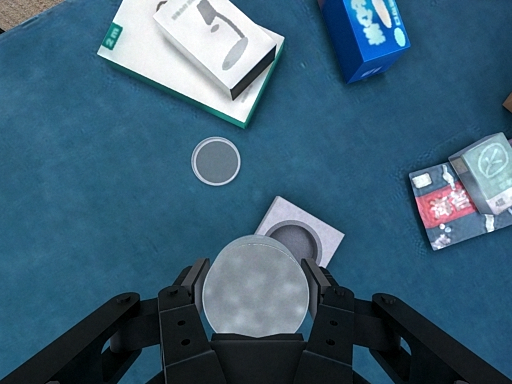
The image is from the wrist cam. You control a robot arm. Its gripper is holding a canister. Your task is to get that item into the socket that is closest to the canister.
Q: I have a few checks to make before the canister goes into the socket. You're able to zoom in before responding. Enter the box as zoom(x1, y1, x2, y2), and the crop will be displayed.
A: zoom(140, 140, 370, 370)
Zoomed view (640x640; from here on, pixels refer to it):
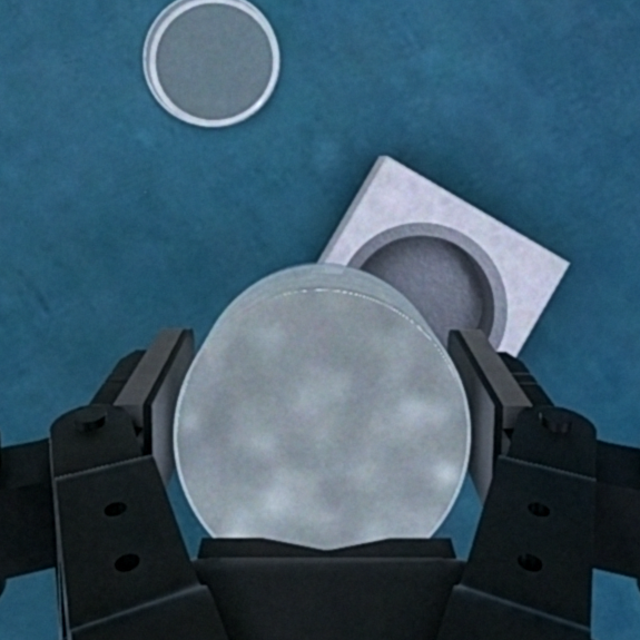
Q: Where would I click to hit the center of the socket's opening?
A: (421, 309)
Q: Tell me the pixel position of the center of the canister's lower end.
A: (320, 379)
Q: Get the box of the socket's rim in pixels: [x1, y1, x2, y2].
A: [347, 235, 494, 383]
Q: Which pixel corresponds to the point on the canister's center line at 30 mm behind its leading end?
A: (322, 435)
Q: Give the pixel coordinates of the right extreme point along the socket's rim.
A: (494, 309)
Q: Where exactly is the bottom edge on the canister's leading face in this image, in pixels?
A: (320, 497)
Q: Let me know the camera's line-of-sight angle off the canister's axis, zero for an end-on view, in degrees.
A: 19 degrees
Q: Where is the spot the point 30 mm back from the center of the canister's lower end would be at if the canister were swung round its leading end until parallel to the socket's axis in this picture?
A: (320, 434)
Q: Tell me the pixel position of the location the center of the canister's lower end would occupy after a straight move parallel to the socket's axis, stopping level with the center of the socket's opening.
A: (321, 292)
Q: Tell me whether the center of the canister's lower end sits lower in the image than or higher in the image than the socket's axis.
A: higher
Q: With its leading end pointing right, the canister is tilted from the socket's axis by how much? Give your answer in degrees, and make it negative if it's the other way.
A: -1
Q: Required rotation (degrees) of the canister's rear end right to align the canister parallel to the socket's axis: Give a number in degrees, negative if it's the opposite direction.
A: -1
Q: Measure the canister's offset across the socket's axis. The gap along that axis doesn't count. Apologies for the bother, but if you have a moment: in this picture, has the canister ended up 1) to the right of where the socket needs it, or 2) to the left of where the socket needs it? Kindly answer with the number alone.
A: 2
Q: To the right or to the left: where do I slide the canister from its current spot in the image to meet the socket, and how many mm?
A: To the right, 39.0 mm
